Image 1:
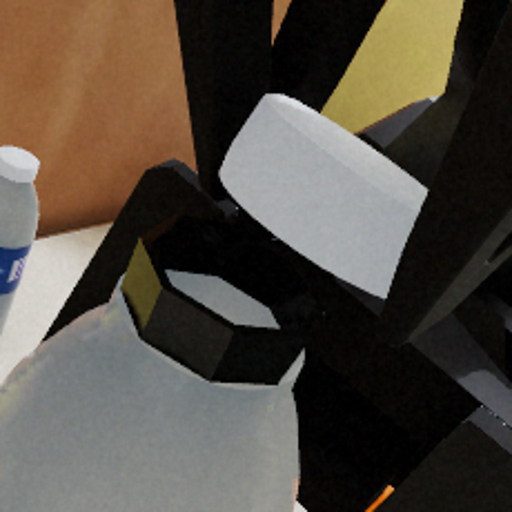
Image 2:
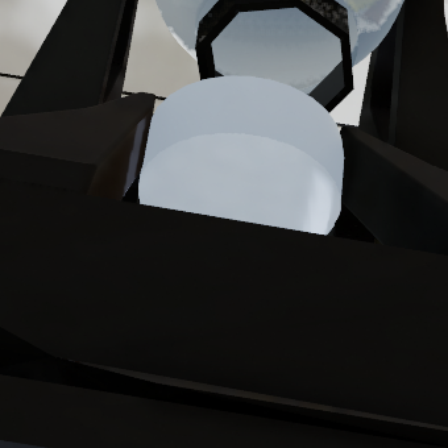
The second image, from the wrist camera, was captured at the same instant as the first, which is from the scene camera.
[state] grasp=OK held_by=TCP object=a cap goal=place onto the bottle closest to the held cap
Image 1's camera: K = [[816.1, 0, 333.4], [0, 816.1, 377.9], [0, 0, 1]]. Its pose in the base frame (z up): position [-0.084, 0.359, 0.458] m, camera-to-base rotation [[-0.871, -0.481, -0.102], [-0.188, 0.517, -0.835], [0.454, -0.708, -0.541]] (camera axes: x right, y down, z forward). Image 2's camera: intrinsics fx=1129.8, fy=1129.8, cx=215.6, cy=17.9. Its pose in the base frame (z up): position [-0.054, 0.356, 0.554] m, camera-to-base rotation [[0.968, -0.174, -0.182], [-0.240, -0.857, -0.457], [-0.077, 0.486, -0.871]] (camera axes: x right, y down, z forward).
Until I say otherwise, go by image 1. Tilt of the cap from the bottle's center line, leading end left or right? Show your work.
Leading end at x=317, y=233
10 mm back along its center line: x=360, y=168
If it were straight, that would be at x=353, y=168
The difference has a component of 6.6 px right
At about 8.01 px/mm, that's 6.6 / 8.01 = 0.8 mm
Its tail end leans asin(0.8 / 10) = 5° that way, so its leading end points left
Final answer: Left
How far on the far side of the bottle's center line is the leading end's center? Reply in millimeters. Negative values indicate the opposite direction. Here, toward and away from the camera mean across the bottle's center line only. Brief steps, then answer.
Image 1: leading end at x=317, y=233, bottle at x=238, y=273
Image 2: leading end at x=244, y=143, bottle at x=274, y=69
Let g be the gap along the axis, d the offset away from image 1's camera, and s the offset to the right in image 1
s ≈ 6.6 mm
In image 1 it looks 9.3 mm out along the axis: 0.87 g + 0.49 d - 0.02 s = 9.3
In image 2 it looks 11.6 mm out along the axis: 0.53 g + 0.81 d + 0.25 s = 11.6
Solving: g = 6.2 mm, d = 8.2 mm
Final answer: +8.2
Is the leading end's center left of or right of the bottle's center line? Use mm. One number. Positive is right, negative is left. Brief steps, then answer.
Leading end at x=317, y=233, bottle at x=238, y=273
Gap along the axis ≈ 6.2 mm
Pushed straight on, it lands at x=297, y=270
Its miss has a component of 51.1 px right
Scale that way ≈ 7.75 px/mm
Offset = 51.1 / 7.75 = 6.6 mm
Final answer: +6.6
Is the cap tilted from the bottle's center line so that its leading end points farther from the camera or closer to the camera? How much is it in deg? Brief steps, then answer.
If it were straight, the cap would be seen about 65° from end-on
It's seen about 78° from end-on
Its tail end leans 78 - 65 = 13° farther from the camera, so its leading end points closer to the camera
Final answer: Closer, 13°
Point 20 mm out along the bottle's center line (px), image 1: x=307, y=134
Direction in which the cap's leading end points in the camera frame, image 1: [-0.55, 0.77, 0.33]
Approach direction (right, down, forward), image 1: [-0.45, 0.71, 0.54]
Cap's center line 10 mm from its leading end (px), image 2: x=239, y=195
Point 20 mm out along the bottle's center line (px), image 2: x=269, y=145
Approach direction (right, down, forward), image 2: [0.08, -0.49, 0.87]
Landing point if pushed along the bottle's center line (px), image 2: x=246, y=120
